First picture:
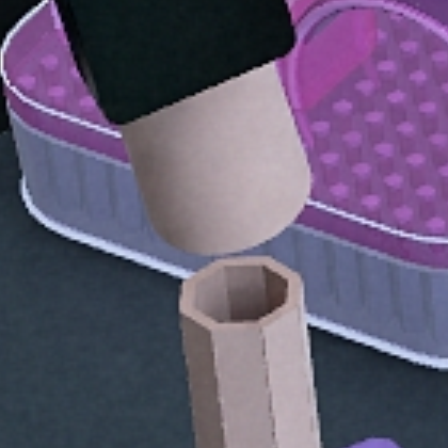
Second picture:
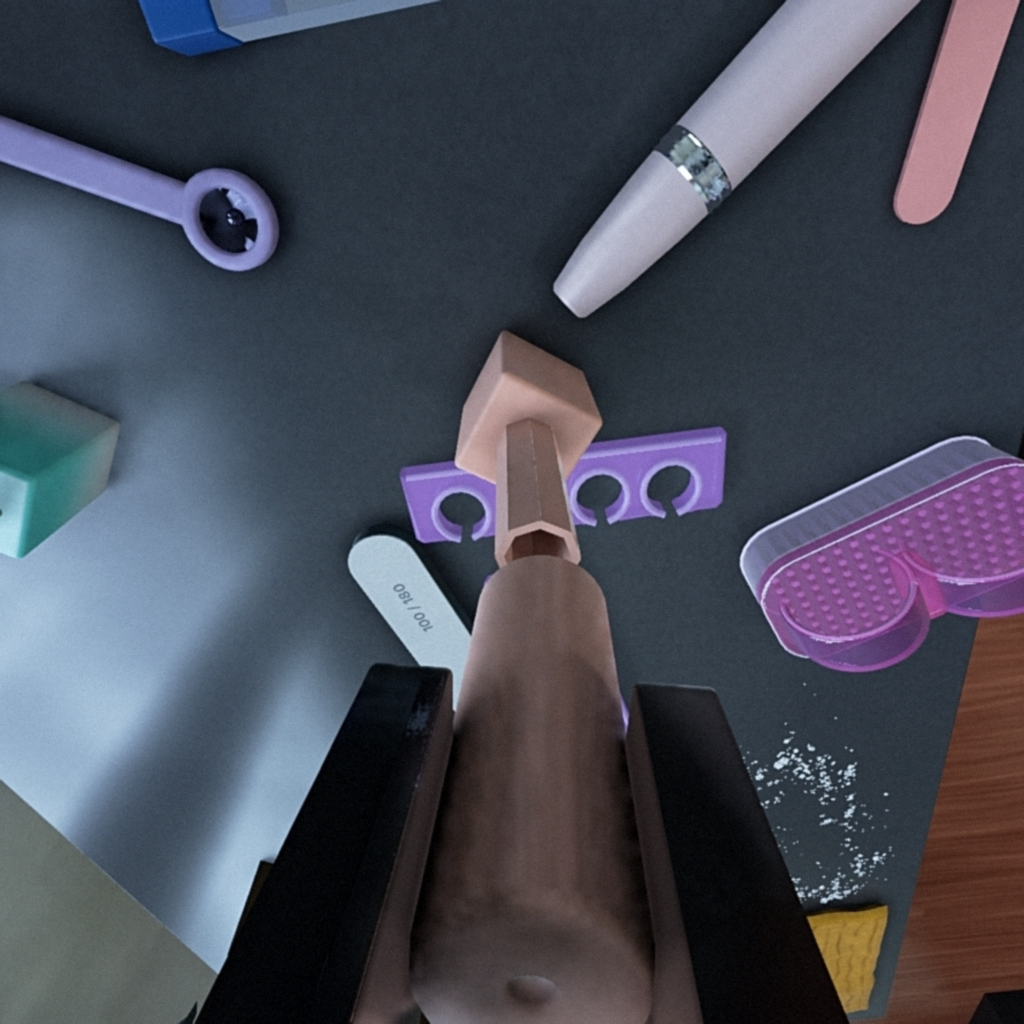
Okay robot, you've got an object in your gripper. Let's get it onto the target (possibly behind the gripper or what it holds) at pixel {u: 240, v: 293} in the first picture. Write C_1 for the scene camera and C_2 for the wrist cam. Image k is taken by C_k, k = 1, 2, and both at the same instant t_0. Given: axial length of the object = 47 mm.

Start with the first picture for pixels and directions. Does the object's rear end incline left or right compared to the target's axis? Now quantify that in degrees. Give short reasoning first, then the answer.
Leading end at (229, 193)
10 mm back along its center line: (207, 127)
If it were straight, that would be at (220, 117)
The difference has a component of 13.9 px left
At about 9.49 px/mm, that's 13.9 / 9.49 = 1.5 mm
Its rear end leans asin(1.5 / 10) = 9° that way, so its leading end points right
Answer: left, 9°
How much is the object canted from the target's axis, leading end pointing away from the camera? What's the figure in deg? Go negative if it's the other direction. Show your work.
If it were straight, the object would be seen about 54° from end-on
It's seen about 47° from end-on
Its rear end leans 54 - 47 = 7° towards the camera, so its leading end points away from the camera
Answer: +7
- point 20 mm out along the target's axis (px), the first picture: (222, 143)
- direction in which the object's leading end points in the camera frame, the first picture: [0.24, 0.67, 0.70]
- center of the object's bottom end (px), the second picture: (541, 613)
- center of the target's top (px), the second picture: (537, 557)
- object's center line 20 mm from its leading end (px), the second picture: (539, 709)
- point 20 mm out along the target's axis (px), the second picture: (546, 646)
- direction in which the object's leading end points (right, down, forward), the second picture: [0.06, -0.35, 0.93]
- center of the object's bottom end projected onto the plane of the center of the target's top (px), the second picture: (536, 557)
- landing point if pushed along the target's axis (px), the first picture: (241, 294)
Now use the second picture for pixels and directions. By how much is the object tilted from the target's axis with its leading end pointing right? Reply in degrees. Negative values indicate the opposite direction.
+3
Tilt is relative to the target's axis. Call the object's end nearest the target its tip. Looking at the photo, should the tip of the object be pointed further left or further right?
It should be pointed further left.
